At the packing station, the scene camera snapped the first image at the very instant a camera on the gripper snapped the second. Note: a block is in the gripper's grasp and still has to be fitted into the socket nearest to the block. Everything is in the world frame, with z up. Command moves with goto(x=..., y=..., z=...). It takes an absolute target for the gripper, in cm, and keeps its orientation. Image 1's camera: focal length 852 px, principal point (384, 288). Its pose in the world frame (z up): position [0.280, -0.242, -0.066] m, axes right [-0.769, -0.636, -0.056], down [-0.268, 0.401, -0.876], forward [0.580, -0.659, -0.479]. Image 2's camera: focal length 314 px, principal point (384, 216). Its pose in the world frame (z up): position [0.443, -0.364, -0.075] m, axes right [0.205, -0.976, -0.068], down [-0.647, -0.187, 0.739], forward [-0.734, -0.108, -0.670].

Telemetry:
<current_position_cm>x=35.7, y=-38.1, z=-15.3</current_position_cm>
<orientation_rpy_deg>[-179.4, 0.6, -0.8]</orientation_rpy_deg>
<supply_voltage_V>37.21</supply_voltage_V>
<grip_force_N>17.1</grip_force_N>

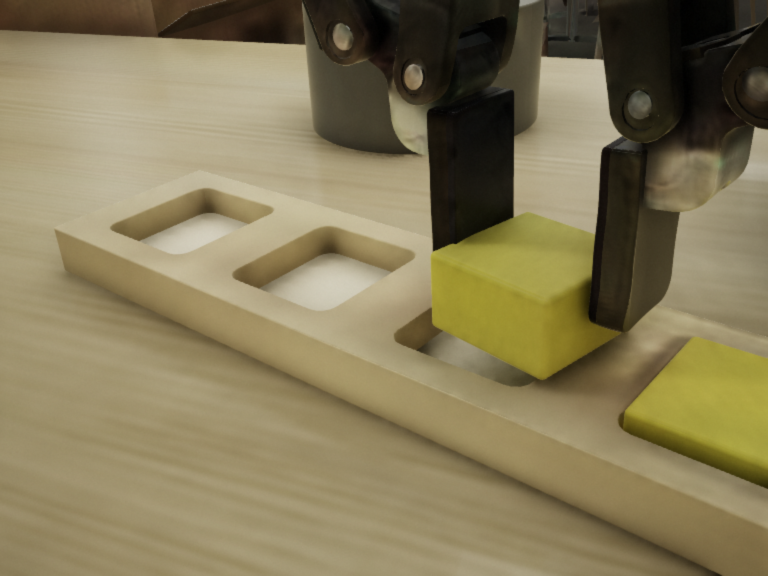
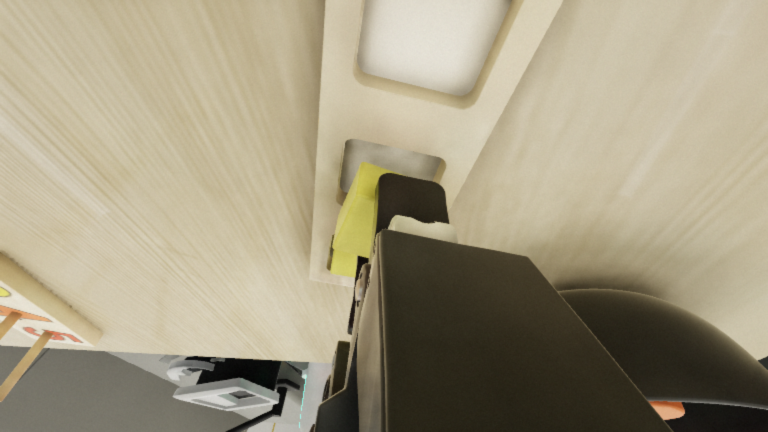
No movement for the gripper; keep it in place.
goto(x=35.7, y=-38.1, z=-15.3)
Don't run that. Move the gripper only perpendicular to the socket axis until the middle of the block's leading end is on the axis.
goto(x=36.4, y=-38.0, z=-15.3)
